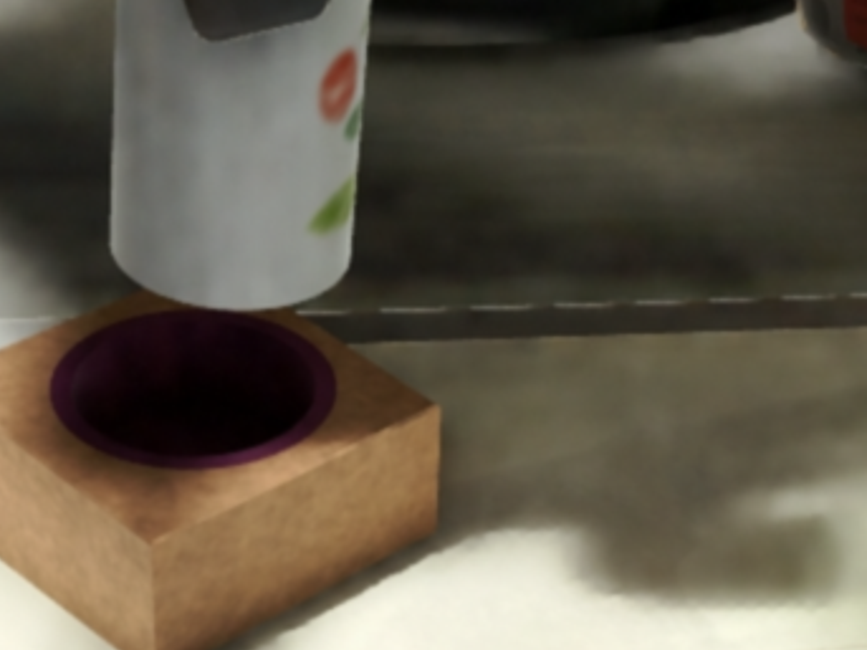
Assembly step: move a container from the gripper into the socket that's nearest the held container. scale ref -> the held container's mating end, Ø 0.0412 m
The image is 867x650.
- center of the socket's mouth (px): (194, 386)
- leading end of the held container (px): (230, 248)
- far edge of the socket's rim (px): (193, 320)
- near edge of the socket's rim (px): (194, 456)
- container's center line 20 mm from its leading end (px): (236, 146)
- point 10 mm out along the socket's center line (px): (192, 339)
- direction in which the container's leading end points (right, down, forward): [-0.12, 0.80, 0.59]
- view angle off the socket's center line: 56 degrees
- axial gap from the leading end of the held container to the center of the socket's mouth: 0.030 m
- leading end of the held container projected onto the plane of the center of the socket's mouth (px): (232, 393)
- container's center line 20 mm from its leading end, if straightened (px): (229, 147)

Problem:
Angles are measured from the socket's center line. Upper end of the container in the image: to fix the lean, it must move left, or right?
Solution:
left

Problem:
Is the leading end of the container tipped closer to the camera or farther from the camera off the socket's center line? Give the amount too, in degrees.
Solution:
1 degree closer

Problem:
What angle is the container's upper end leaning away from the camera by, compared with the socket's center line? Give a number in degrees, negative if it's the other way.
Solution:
1
